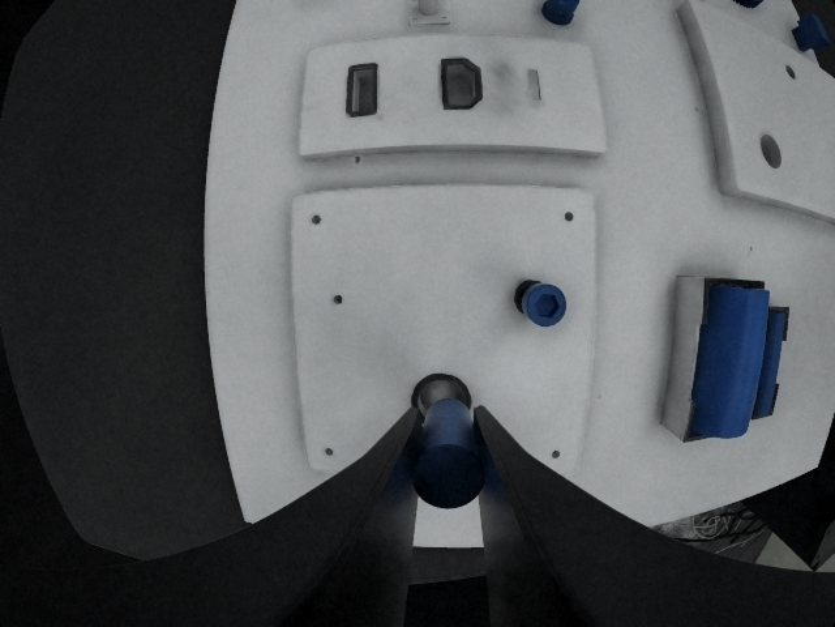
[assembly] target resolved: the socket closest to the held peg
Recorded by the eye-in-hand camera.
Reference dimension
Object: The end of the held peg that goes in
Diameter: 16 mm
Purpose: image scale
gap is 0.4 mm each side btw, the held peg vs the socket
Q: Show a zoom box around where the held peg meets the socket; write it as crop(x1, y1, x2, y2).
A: crop(360, 330, 580, 550)
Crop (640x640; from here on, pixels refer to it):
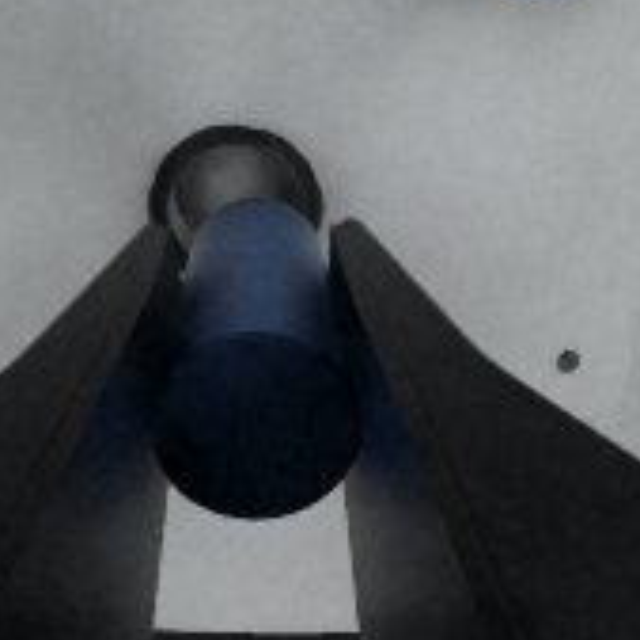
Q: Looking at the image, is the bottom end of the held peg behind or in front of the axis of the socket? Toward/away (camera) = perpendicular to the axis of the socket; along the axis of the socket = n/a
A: behind
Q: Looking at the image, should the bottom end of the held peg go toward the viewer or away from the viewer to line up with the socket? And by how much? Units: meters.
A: 0.0040 m toward
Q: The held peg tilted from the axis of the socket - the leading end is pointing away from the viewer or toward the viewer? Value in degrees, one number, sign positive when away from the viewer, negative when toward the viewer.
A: 9
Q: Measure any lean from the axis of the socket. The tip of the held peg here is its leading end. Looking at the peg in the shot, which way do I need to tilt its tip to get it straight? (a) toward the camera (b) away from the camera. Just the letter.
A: a
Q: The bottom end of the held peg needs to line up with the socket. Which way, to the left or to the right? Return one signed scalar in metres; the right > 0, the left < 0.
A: -0.0027
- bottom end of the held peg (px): (256, 260)
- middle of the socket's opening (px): (235, 209)
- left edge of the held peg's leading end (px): (190, 258)
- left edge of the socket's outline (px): (167, 207)
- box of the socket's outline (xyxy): [167, 144, 304, 271]
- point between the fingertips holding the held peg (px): (244, 250)
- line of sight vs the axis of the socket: 21°
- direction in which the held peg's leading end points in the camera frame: [0.09, 0.04, 0.99]
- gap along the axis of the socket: 0.0065 m
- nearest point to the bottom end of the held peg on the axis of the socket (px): (234, 229)
